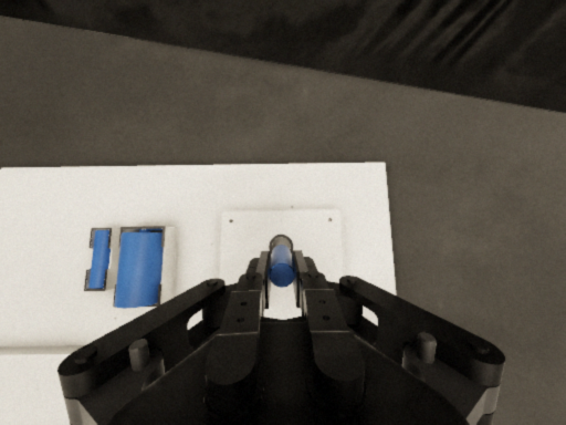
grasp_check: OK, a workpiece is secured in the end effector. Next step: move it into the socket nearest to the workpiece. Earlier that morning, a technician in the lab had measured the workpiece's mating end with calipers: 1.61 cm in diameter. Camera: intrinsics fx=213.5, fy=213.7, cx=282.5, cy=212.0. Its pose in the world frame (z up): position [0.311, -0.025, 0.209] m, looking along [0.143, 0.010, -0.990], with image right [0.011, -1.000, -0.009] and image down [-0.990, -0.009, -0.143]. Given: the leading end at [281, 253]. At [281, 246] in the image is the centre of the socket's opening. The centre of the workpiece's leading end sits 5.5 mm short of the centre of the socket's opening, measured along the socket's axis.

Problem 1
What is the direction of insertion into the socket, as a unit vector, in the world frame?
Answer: [0.00, 0.00, -1.00]
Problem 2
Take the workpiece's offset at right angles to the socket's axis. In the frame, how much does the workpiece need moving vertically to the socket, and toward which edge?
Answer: 5.7 mm, toward the top edge
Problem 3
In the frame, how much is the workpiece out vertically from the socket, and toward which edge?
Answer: 5.7 mm, toward the bottom edge
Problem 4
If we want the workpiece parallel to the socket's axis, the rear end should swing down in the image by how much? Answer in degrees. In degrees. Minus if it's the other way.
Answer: -14
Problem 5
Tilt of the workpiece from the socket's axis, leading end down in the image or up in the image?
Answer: Up
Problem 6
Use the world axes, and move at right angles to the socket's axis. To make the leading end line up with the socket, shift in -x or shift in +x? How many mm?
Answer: +x, 5.7 mm
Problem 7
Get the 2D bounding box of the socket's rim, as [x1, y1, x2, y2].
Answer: [271, 237, 290, 256]
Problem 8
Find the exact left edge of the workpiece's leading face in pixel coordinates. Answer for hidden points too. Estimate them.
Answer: [271, 253]
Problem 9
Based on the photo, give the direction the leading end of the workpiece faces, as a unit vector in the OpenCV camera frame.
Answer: [-0.01, -0.09, 1.00]
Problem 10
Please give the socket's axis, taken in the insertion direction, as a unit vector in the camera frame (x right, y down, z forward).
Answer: [0.01, 0.14, 0.99]
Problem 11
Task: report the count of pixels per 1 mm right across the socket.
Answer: 1.1
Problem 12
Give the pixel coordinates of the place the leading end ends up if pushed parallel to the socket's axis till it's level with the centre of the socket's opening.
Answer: [281, 253]
